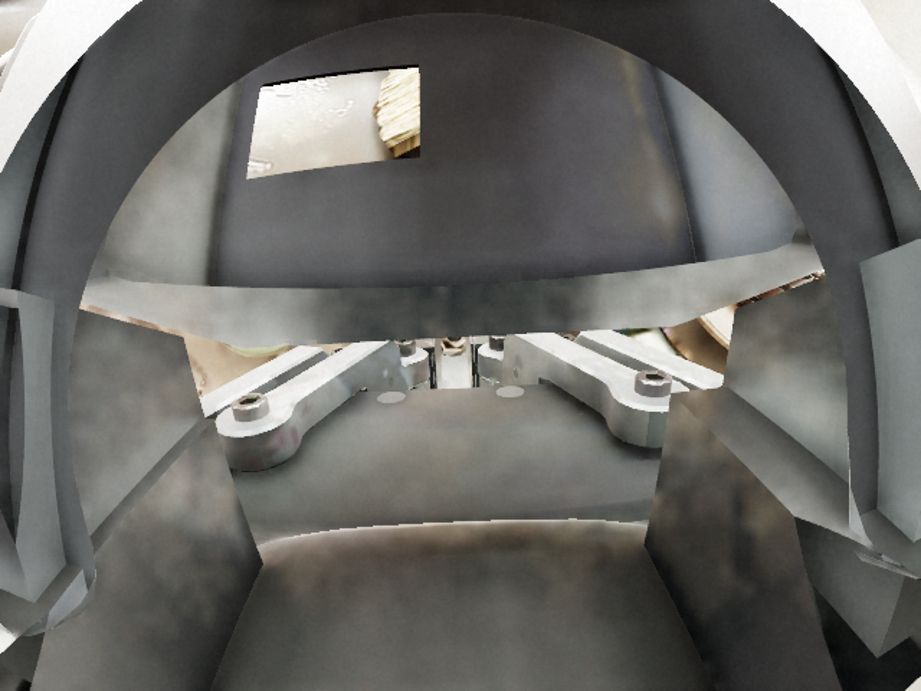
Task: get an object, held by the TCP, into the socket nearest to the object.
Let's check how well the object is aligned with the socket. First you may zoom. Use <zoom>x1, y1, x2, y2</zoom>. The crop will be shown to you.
<zoom>370, 310, 520, 460</zoom>
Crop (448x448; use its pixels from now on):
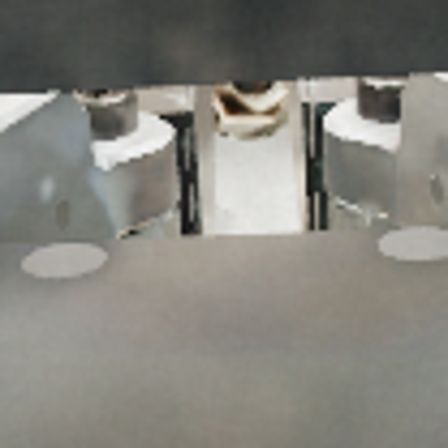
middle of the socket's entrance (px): [262, 158]

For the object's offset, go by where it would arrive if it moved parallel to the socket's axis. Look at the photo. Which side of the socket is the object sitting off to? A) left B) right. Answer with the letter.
A

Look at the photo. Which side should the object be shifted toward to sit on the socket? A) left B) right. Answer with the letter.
B
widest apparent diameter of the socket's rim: 135 px
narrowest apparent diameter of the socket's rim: 123 px
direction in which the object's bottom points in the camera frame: [-0.09, 0.13, 0.99]

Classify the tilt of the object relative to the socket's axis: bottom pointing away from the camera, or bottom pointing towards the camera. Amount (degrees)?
16.3 degrees away

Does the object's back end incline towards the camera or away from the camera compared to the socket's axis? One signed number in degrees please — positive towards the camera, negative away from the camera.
16.3
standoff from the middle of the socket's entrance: 20.6 mm
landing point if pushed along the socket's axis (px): [231, 146]
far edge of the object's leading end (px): [263, 30]
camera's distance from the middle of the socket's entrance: 19.0 cm
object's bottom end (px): [246, 84]
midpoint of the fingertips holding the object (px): [246, 32]
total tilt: 16.4 degrees
